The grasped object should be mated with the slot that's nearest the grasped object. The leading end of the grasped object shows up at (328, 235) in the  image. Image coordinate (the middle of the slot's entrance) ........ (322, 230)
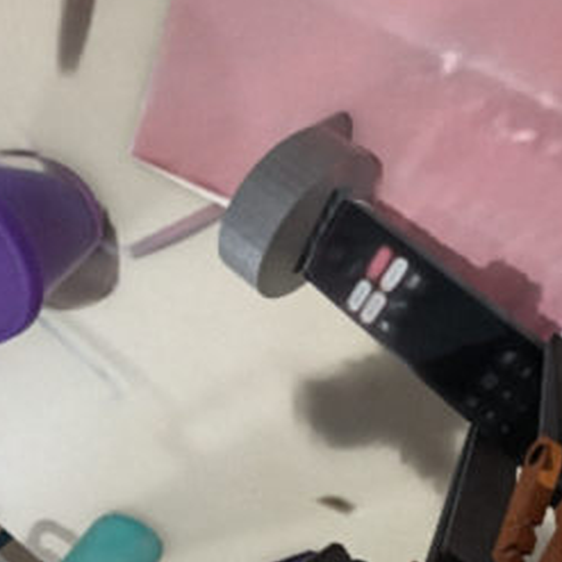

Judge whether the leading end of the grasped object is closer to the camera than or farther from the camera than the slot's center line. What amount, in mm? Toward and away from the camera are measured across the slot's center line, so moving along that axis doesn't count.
Unclear from this view: probably between 3.0 mm closer and 10.0 mm farther. I'd look again from closer, or from another side.
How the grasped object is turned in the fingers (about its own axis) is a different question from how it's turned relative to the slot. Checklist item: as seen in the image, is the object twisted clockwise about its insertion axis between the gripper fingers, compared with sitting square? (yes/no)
Yes
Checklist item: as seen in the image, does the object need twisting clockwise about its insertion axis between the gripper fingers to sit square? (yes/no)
No
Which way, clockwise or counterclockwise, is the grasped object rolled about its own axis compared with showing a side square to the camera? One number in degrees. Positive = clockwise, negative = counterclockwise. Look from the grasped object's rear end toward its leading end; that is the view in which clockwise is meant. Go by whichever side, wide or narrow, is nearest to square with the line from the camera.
-25
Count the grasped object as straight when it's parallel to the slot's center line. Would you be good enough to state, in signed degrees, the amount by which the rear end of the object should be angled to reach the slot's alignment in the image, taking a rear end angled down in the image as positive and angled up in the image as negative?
-2°
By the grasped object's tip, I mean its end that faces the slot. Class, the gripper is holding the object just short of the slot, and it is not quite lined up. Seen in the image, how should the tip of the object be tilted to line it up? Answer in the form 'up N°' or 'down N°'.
down 2°
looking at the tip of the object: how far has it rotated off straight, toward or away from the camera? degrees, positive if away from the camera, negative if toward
+3°
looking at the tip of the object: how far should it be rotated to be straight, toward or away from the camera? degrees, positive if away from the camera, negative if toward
-3°
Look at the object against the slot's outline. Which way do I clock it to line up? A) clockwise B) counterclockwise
B
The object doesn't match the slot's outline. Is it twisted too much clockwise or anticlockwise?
clockwise
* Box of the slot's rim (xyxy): [290, 183, 355, 275]
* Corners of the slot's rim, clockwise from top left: (332, 188), (355, 183), (313, 265), (290, 275)
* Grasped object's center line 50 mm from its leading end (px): (412, 304)
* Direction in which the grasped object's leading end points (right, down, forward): [-0.75, -0.60, 0.27]
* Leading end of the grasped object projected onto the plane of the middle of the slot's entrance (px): (322, 230)
